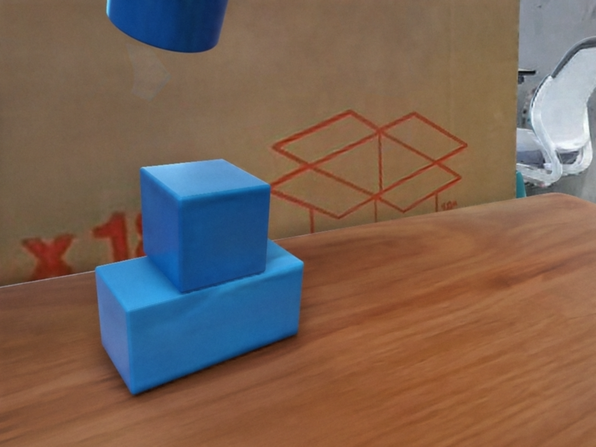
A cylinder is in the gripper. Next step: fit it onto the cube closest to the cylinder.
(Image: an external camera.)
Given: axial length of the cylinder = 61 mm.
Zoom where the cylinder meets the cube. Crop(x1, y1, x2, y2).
crop(30, 0, 390, 360)
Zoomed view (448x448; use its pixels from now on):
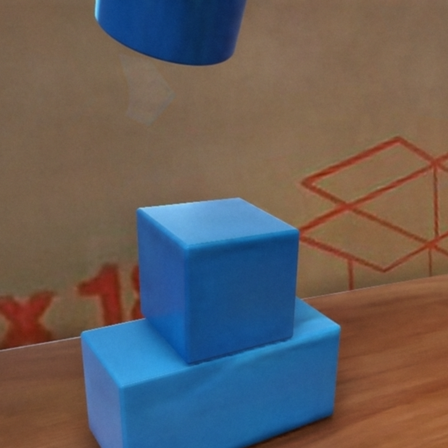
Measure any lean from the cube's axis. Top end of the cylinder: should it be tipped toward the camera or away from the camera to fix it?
away
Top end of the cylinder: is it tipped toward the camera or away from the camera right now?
toward
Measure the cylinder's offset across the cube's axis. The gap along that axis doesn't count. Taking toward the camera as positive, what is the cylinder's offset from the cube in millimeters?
-6 mm
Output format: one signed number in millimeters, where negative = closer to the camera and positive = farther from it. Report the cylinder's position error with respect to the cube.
6
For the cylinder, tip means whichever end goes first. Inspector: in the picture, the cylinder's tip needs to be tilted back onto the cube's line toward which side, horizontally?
Right
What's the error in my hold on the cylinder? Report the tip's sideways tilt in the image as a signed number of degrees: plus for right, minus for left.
-11°
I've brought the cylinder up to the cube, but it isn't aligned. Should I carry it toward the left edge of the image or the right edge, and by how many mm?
The right edge, 11 mm
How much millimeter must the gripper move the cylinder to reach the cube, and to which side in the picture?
11 mm to the right
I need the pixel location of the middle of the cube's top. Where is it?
(216, 218)
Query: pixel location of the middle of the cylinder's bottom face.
(167, 32)
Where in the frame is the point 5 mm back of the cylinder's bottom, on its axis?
(170, 10)
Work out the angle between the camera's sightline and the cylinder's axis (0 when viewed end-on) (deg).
67
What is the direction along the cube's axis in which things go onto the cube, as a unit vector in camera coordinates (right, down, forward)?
[-0.08, 0.92, 0.38]
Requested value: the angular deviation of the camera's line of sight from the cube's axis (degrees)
72
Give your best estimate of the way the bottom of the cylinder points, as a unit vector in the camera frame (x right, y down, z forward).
[-0.33, 0.71, 0.62]
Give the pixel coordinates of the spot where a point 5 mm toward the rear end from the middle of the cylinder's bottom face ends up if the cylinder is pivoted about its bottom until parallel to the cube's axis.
(166, 7)
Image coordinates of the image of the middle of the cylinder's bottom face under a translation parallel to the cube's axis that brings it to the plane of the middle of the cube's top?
(170, 210)
